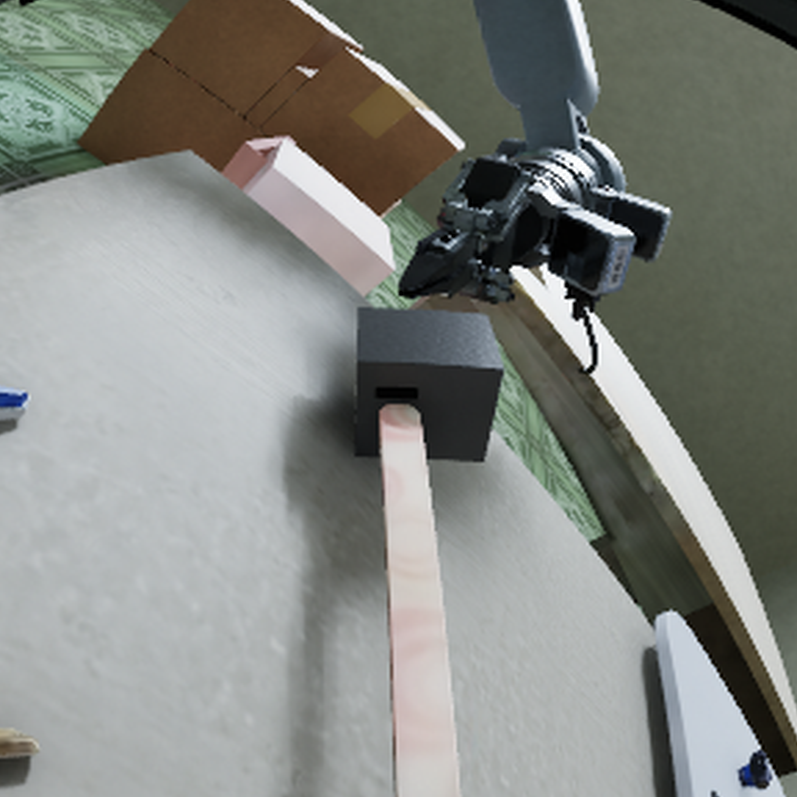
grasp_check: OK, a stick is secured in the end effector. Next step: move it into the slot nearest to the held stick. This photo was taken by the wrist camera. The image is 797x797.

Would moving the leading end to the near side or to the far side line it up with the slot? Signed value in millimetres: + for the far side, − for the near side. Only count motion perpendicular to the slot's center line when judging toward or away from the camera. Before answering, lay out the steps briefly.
Leading end at (398, 407), slot at (396, 392)
Gap along the axis ≈ 7.2 mm
Pushed straight in, it lands at (398, 396)
Its miss has a component of 3.8 px to the far side
Scale that way ≈ 2.17 px/mm
Offset = 3.8 / 2.17 = 1.8 mm
Answer: -1.8
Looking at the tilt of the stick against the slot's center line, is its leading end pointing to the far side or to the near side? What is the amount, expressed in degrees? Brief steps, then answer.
Leading end at (398, 407)
50 mm back along its center line: (406, 495)
If it were straight, that would be at (404, 500)
The difference has a component of 4.4 px to the near side
At about 2.34 px/mm, that's 4.4 / 2.34 = 1.9 mm
Its tail end leans asin(1.9 / 50) = 2° that way, so its leading end points to the far side
Answer: far side, 2 deg
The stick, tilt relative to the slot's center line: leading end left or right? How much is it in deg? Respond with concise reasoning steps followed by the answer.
Leading end at (398, 407)
50 mm back along its center line: (406, 495)
If it were straight, that would be at (404, 500)
The difference has a component of 1.5 px right
At about 3.27 px/mm, that's 1.5 / 3.27 = 0.5 mm
Its tail end leans asin(0.5 / 50) = 1° that way, so its leading end points left
Answer: left, 1 deg
